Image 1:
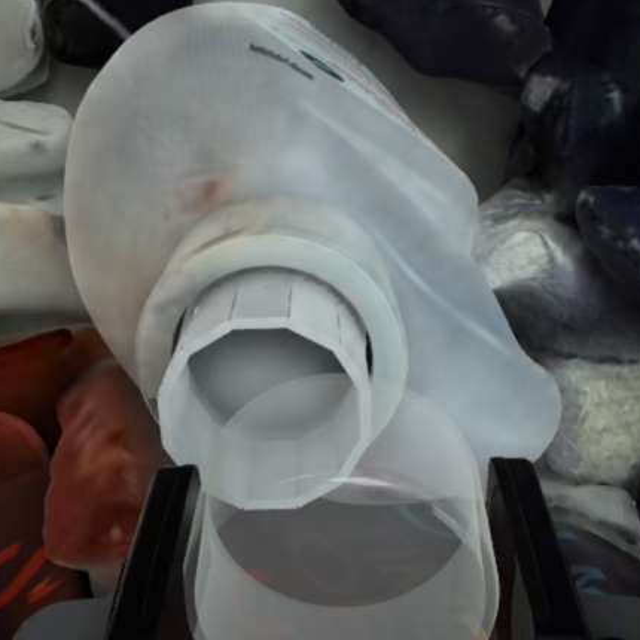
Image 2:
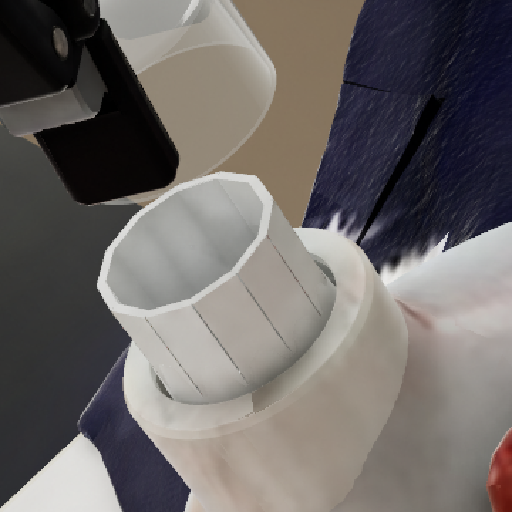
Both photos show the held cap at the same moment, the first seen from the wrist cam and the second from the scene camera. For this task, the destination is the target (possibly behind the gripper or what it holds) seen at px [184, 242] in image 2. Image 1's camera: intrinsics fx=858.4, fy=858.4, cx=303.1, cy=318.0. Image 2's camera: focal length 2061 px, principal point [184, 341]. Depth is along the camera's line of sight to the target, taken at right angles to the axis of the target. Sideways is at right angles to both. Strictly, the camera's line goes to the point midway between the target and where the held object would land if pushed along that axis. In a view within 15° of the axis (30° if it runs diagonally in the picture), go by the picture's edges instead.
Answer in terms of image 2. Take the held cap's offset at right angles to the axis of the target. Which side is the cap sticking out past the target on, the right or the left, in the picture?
right
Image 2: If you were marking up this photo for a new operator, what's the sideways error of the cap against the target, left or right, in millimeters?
Right, 11.3 mm
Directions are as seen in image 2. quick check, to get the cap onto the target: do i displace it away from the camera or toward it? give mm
toward the camera, 8.6 mm
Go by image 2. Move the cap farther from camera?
No
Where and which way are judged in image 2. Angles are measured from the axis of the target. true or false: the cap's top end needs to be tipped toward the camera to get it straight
false
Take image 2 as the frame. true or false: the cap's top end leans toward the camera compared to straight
true
